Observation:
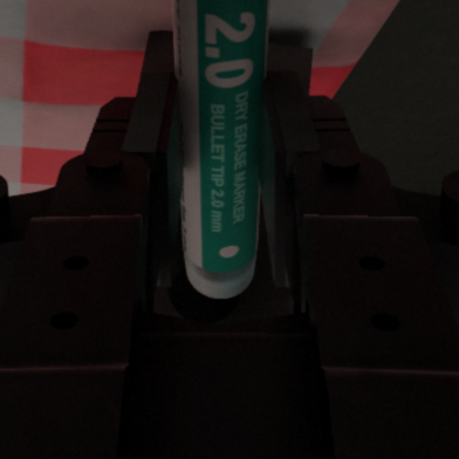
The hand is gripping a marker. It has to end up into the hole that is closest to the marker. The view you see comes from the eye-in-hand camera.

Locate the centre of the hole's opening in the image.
(204,285)
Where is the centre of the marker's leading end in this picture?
(220,271)
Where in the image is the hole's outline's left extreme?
(167,285)
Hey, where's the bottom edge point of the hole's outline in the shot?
(205,324)
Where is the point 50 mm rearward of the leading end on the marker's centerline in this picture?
(220,117)
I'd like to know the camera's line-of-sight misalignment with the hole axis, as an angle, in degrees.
13 degrees
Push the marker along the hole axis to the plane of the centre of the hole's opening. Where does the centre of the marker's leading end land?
(219,278)
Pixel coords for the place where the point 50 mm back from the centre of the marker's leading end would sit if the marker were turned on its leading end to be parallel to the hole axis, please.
(222,199)
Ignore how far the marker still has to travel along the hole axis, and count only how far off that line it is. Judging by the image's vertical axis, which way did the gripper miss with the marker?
Up
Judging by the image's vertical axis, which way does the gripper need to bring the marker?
Down
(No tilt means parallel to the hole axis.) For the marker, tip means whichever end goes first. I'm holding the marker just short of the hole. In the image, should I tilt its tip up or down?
Up
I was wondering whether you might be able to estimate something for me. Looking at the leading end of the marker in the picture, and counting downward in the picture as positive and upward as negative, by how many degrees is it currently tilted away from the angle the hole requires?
+20°
